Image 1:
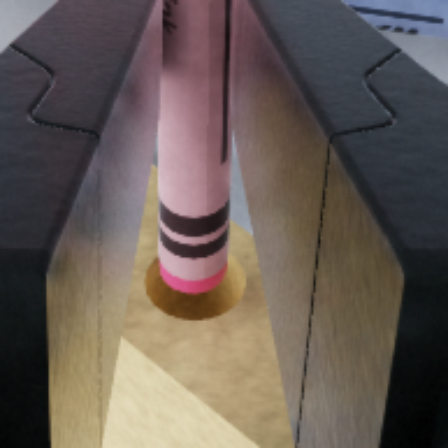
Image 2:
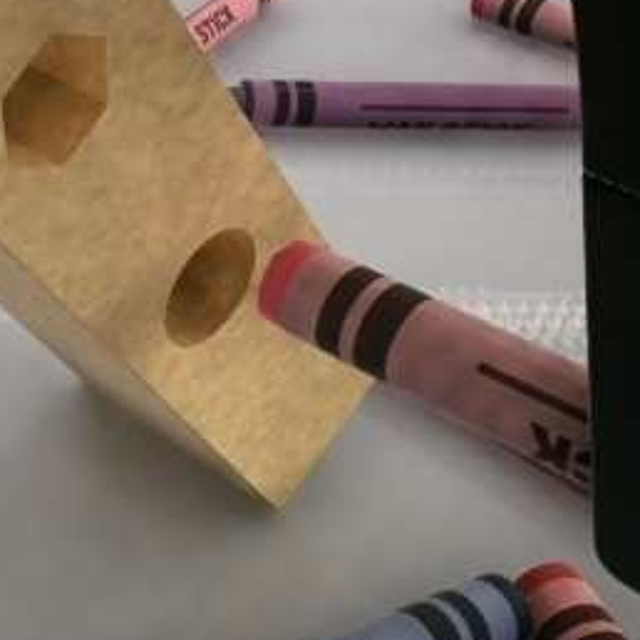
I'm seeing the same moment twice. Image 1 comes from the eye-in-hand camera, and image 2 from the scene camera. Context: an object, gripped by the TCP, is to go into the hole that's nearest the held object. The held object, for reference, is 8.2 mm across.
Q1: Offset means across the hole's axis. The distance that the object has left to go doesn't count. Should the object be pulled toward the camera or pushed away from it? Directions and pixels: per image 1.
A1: pushed

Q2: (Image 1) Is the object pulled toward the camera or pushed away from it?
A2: pulled

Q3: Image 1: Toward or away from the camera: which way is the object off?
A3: Toward the camera

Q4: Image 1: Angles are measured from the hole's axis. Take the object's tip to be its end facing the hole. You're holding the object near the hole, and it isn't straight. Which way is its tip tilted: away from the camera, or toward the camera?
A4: away
